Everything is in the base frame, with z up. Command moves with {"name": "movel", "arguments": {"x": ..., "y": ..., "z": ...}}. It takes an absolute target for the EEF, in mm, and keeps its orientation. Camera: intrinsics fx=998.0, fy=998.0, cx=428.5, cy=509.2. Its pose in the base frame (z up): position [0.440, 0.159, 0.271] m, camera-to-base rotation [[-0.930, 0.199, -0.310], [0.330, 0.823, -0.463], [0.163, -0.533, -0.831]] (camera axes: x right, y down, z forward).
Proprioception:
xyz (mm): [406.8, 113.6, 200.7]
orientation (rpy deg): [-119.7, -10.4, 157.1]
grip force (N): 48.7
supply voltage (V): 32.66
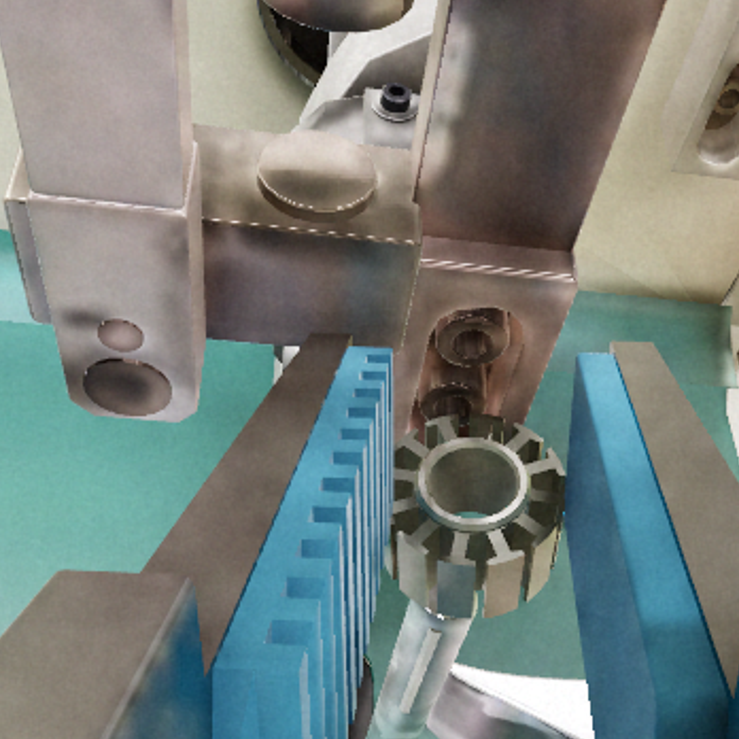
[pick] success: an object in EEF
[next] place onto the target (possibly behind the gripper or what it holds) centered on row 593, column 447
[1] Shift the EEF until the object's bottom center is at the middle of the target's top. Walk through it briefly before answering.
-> Now at [406.8, 113.6, 200.7]
Move by [0.1, -0.4, -10.8]
x: 406.8 + 0.1 = 406.9
y: 113.6 - 0.4 = 113.2
z: 200.7 - 10.8 = 189.9
=> {"name": "movel", "arguments": {"x": 406.9, "y": 113.2, "z": 189.9}}

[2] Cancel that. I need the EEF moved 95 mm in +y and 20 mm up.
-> {"name": "movel", "arguments": {"x": 406.8, "y": 208.6, "z": 220.7}}
